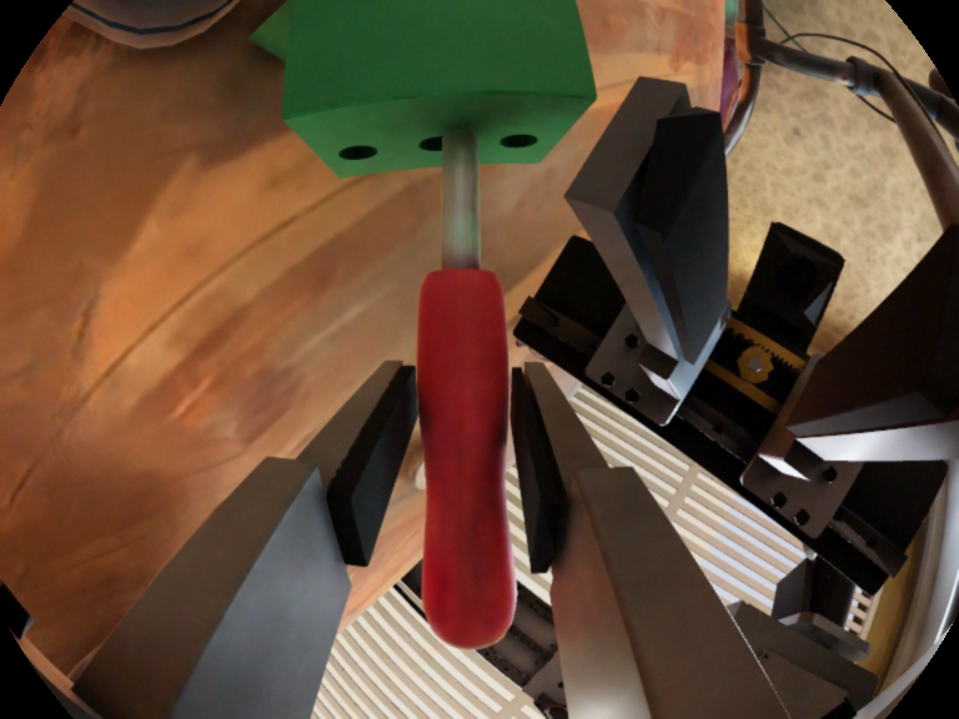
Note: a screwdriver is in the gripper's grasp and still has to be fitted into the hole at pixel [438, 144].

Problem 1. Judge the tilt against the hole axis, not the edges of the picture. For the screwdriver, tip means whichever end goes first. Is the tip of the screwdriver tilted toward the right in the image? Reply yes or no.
yes
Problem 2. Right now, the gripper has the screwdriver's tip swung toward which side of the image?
Right
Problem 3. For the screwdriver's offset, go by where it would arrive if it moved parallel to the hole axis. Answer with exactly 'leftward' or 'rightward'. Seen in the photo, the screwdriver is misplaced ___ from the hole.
rightward
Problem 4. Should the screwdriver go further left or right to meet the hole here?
left
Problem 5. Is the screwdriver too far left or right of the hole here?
right
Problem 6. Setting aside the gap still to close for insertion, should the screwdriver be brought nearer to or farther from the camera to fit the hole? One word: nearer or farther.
farther
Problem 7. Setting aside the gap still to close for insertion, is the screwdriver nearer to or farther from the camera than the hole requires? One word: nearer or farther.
nearer
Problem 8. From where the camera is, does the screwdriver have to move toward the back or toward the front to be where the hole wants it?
back
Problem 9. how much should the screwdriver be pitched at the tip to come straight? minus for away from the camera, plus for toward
+10°
